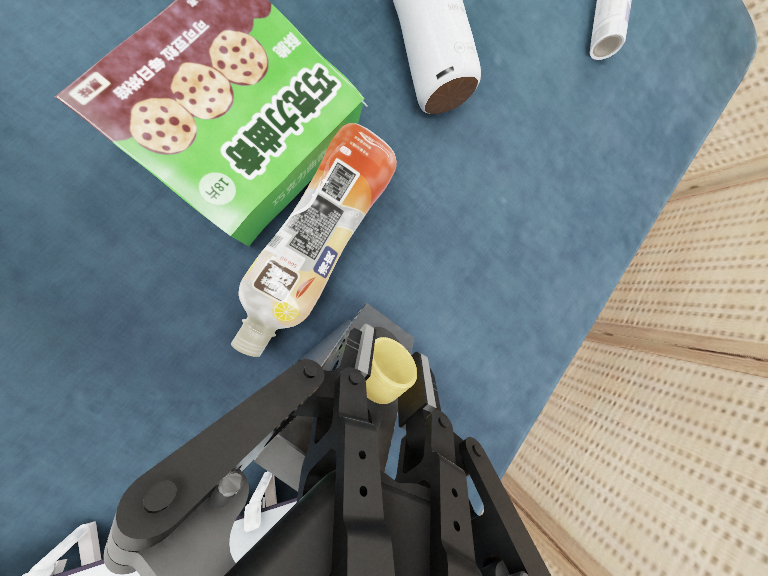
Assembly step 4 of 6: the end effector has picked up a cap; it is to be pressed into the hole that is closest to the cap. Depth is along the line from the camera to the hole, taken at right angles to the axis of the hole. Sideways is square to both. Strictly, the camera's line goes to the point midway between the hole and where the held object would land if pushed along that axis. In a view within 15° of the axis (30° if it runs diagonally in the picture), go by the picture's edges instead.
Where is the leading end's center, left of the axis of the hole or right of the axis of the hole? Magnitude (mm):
4.7 mm left
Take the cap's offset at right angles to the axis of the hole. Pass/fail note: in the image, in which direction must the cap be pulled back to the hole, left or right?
Right
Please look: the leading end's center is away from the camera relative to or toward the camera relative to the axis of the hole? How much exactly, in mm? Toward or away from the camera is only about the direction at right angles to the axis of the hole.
4.7 mm away
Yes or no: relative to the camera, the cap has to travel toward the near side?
Yes
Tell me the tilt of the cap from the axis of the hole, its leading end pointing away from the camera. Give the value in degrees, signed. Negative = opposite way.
3
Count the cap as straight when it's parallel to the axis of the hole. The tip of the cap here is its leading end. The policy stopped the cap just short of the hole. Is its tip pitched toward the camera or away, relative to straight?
Its tip is pitched away from the camera.
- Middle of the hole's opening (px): (359, 407)
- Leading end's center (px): (376, 378)
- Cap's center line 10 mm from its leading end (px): (385, 369)
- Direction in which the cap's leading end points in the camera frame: [-0.54, 0.69, 0.48]
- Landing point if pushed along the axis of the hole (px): (358, 396)
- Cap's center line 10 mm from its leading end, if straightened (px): (385, 368)
